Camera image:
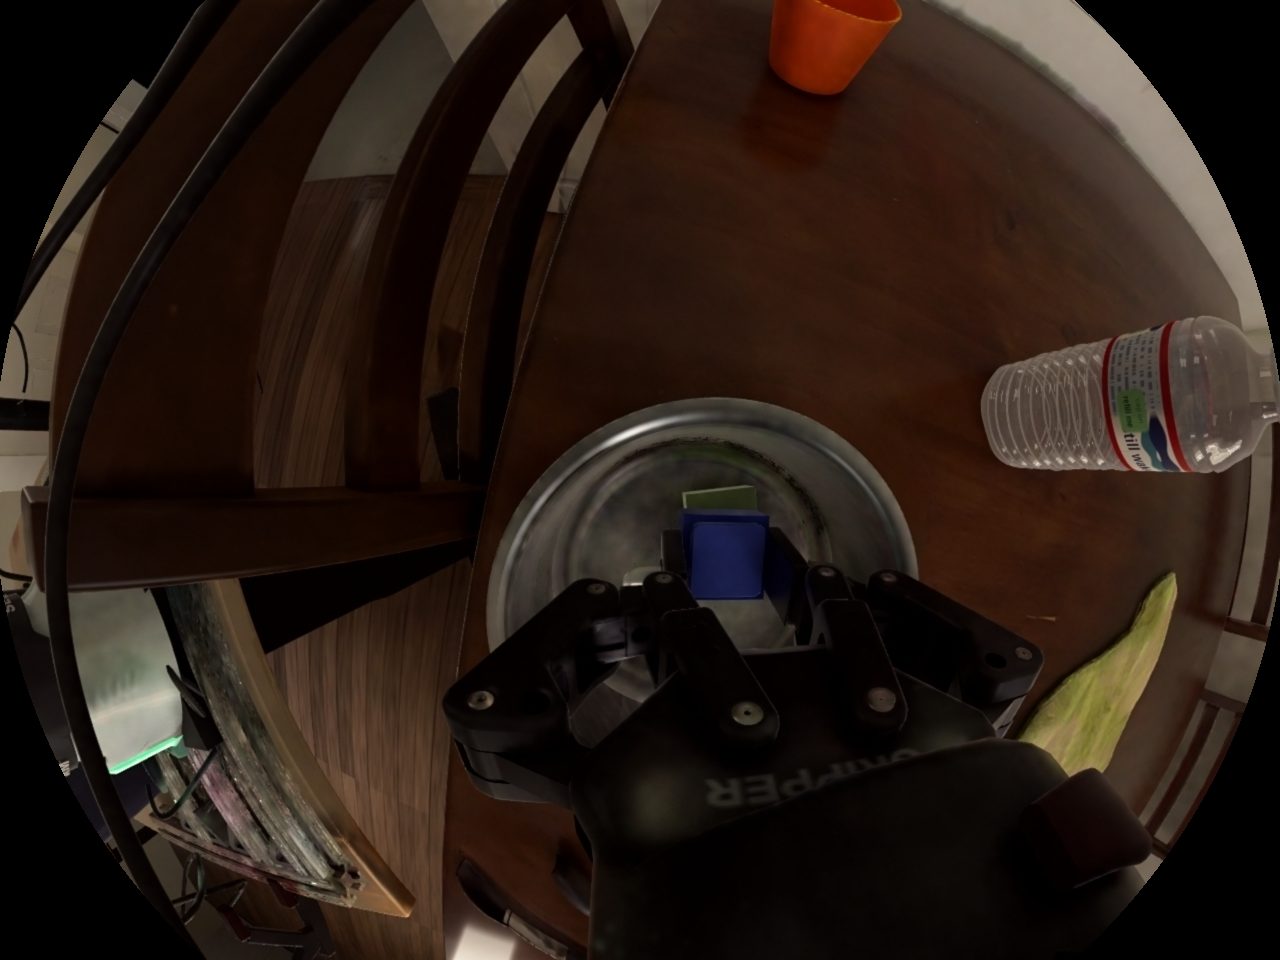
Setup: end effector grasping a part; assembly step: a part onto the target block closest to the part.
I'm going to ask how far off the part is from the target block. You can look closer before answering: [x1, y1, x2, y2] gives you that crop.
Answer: [590, 460, 800, 670]
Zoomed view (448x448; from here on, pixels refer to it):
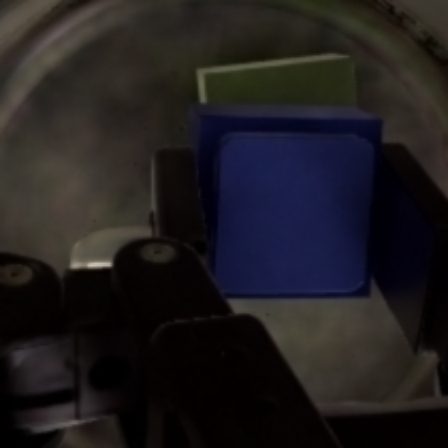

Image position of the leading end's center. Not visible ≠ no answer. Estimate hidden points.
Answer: (268,188)

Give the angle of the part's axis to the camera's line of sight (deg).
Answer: 16°

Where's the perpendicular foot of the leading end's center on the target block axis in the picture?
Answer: (302,154)

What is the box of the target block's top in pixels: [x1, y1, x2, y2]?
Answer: [202, 56, 366, 225]

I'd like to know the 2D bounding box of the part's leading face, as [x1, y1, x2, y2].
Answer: [181, 102, 354, 268]

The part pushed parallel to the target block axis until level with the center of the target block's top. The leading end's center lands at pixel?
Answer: (255,171)

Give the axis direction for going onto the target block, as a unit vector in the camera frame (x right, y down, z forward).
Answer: [0.02, -0.04, 1.00]

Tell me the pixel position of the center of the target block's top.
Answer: (286,141)

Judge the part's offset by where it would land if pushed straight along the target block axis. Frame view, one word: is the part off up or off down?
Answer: down

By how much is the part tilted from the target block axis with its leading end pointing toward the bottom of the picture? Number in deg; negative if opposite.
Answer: 0

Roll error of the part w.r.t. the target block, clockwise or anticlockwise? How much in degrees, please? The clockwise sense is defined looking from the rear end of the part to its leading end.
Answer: Clockwise, 8°

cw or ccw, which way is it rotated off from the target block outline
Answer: cw

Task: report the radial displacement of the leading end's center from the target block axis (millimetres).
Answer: 8.9 mm

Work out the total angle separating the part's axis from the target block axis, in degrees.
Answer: 2°
